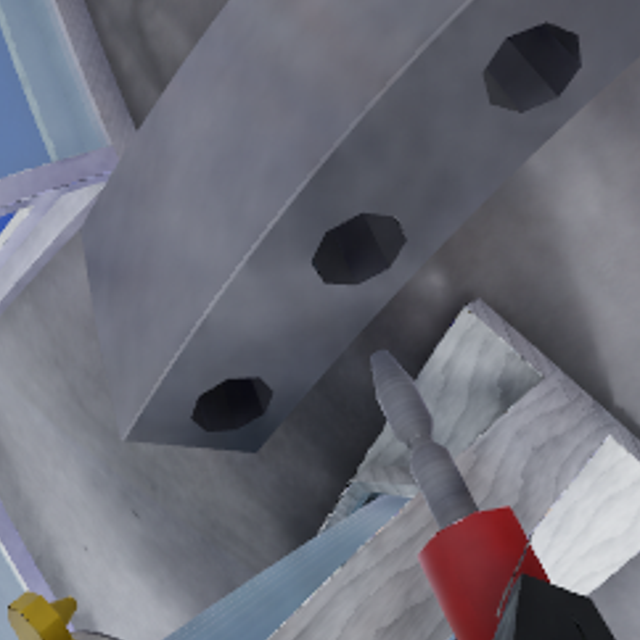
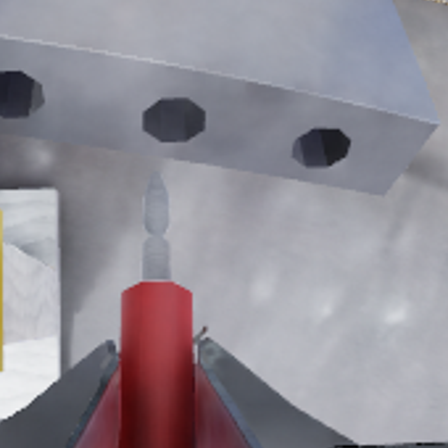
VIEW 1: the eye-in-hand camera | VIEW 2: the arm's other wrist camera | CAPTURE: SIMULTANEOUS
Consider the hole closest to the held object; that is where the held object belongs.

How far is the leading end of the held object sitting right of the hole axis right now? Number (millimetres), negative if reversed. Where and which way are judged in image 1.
-4.3

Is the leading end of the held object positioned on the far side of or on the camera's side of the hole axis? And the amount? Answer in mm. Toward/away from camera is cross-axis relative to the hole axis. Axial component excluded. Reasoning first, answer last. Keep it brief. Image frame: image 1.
Image 1: leading end at (378, 354), hole at (359, 250)
Image 2: leading end at (156, 174), hole at (174, 120)
Let g be the gap along the axis, d the offset away from image 1's camera, and s the offset to the right in image 1
s ≈ -4.3 mm
In image 1 it looks 15.3 mm out along the axis: 0.75 g + 0.67 d + 0.01 s = 15.3
In image 2 it looks -4.7 mm across the axis (right is positive): -0.78 d + 0.63 s = -4.7
Solving: g = 18.2 mm, d = 2.6 mm
Answer: 2.6 mm to the far side

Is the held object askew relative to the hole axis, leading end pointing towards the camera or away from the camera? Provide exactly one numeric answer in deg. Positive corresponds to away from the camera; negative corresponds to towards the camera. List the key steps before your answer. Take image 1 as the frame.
If it were straight, the held object would be seen about 55° from end-on
It's seen about 56° from end-on
Its tail end leans 56 - 55 = 1° away from the camera, so its leading end points towards the camera
Answer: -1
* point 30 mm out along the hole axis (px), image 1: (430, 392)
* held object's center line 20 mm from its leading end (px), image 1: (430, 461)
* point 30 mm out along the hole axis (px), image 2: (179, 219)
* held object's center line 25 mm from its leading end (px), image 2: (156, 267)
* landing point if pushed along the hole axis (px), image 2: (154, 116)
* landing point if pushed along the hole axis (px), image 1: (339, 271)

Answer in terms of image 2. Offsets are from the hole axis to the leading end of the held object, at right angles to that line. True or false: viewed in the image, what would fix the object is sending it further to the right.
True

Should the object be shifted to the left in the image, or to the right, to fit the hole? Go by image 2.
It should be shifted to the right.

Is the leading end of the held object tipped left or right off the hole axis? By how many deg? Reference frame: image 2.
1 deg right
